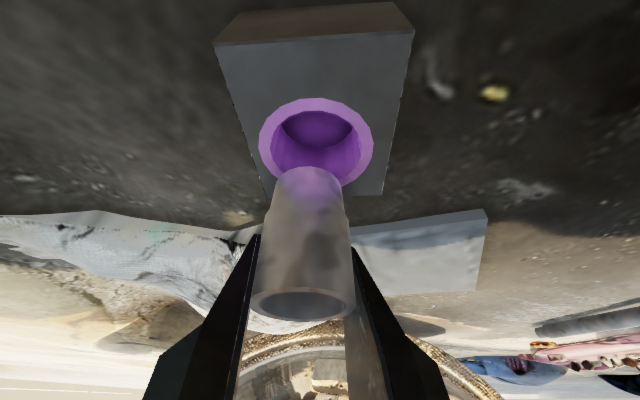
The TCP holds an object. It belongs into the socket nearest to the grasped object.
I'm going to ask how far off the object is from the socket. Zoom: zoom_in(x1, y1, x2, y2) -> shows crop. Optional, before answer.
zoom_in(190, 80, 470, 360)
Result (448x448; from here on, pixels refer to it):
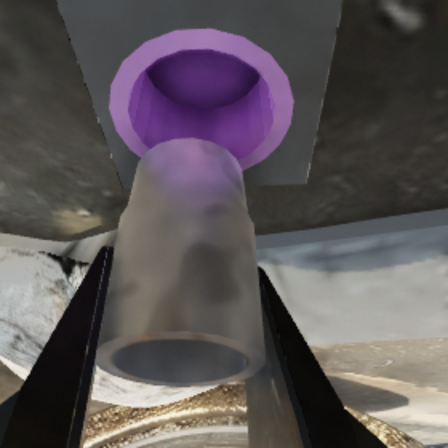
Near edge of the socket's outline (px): [205, 48]

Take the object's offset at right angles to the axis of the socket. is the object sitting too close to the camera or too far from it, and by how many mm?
too far from the camera, 12 mm

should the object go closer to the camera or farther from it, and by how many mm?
closer to the camera, 12 mm
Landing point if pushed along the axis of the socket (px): [190, 157]
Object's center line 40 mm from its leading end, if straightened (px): [177, 365]
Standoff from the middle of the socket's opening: 7 mm
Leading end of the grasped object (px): [189, 178]
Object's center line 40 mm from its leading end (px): [179, 363]
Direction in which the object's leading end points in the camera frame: [0.01, -0.75, 0.66]
